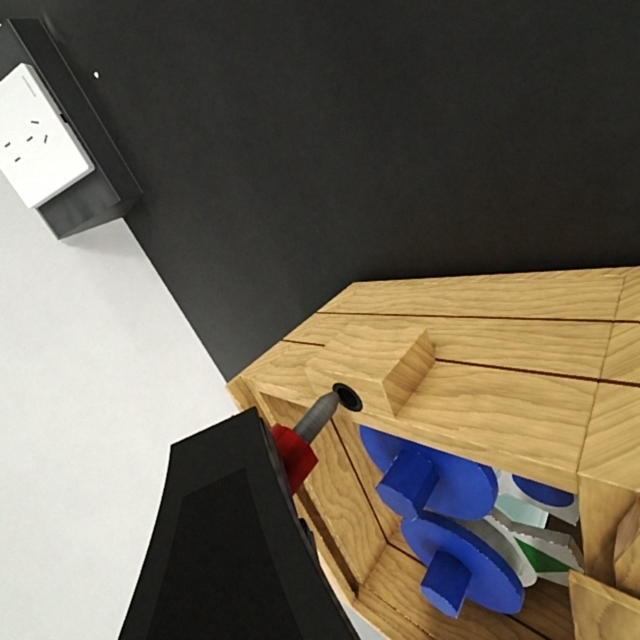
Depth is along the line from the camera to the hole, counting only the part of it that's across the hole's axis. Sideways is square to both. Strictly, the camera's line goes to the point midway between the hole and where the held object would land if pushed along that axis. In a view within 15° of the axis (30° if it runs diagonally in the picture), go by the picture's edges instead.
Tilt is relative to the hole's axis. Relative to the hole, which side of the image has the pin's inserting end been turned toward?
Left
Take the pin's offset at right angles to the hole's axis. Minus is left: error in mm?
-3.0 mm
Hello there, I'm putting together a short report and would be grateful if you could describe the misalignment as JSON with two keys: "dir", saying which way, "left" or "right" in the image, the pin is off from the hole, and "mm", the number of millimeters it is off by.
{"dir": "left", "mm": 3.0}
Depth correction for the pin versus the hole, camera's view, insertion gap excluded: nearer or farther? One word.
farther
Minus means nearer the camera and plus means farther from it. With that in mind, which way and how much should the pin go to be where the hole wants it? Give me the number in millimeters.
+2.2 mm
